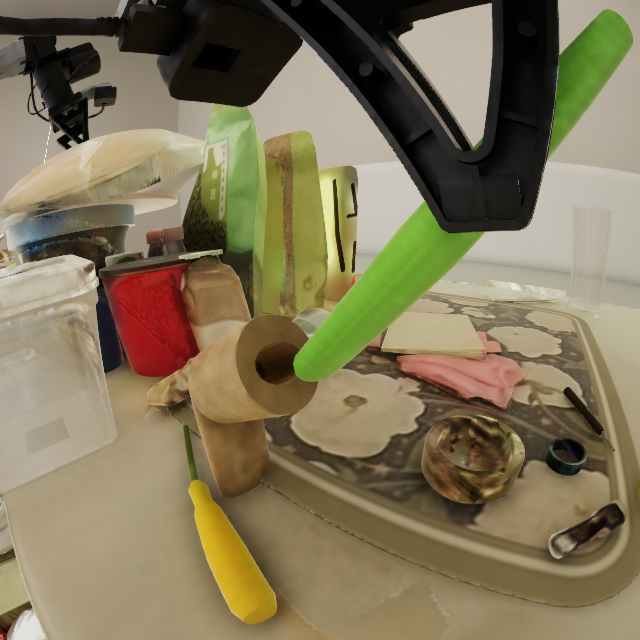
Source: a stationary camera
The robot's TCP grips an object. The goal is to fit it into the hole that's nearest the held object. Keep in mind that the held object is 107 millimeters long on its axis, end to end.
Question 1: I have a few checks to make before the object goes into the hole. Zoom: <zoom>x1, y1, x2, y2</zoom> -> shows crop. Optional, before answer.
<zoom>210, 150, 570, 510</zoom>
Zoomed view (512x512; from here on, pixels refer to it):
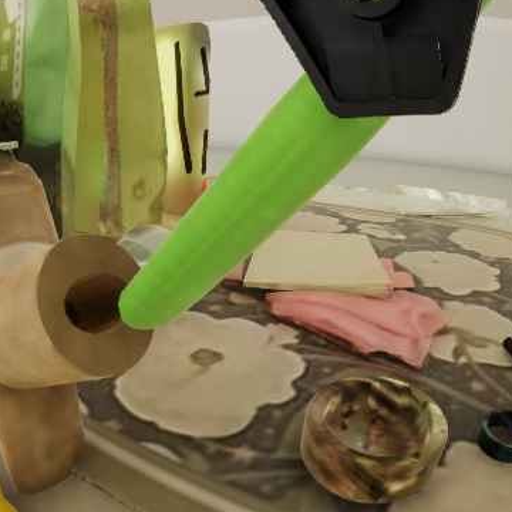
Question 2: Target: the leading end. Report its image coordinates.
(144, 310)
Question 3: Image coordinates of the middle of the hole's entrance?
(101, 302)
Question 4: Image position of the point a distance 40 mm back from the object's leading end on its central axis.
(276, 173)
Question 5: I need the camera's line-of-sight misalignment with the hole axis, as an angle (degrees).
39.1°
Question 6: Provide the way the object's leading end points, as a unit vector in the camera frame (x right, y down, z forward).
[-0.49, 0.58, 0.65]
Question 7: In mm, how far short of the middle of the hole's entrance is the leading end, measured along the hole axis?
7.7 mm
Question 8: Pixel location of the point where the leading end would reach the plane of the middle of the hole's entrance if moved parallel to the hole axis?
(120, 318)
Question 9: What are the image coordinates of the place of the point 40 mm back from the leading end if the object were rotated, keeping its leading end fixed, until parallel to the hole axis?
(328, 246)
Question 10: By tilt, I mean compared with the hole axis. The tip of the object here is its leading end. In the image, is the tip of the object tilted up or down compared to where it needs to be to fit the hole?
down
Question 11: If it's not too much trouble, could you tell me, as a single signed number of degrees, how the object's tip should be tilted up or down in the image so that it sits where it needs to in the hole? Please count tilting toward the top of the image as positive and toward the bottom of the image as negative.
+18.0°
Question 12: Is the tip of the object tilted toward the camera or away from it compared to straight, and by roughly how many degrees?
Away from the camera, 4.8°
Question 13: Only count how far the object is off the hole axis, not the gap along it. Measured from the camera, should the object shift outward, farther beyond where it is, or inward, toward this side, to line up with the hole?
Inward
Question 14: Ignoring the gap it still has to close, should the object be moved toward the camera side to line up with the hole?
Yes
